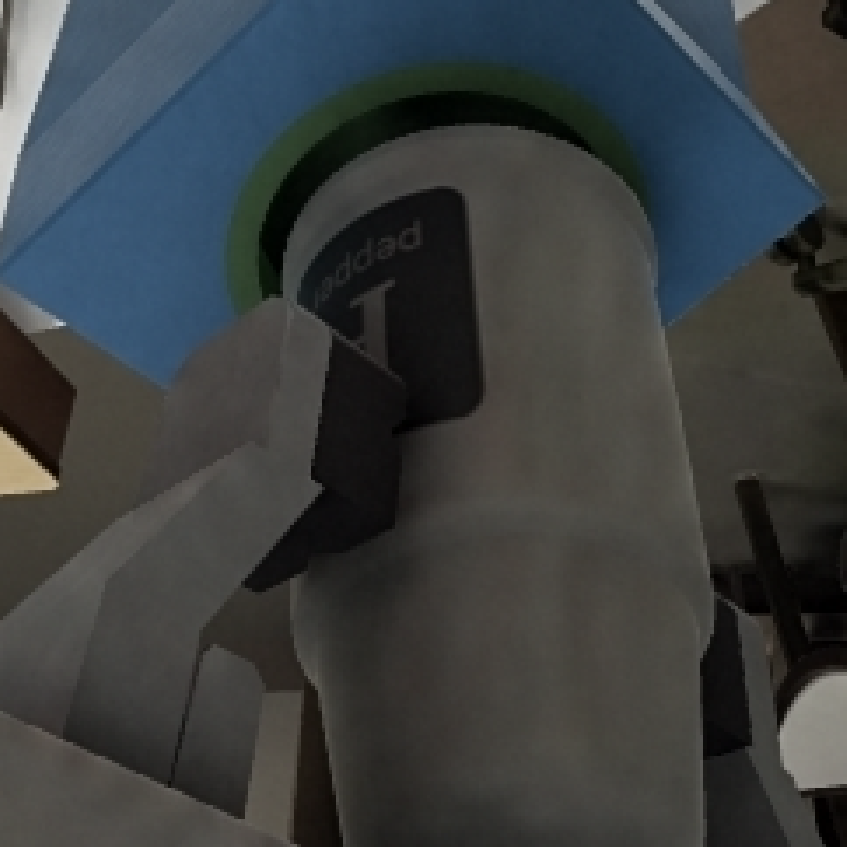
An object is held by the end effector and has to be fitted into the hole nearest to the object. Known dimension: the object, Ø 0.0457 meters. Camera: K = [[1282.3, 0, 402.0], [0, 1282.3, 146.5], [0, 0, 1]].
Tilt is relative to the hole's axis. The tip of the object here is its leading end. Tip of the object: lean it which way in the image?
Left
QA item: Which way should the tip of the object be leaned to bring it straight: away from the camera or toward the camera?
The tip should be leaned 4° away from the camera.
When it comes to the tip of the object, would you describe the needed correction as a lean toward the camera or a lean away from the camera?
Away
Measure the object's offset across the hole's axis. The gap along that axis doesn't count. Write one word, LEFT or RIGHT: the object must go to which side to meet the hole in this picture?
LEFT
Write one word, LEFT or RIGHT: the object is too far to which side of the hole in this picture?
RIGHT
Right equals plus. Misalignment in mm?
3 mm
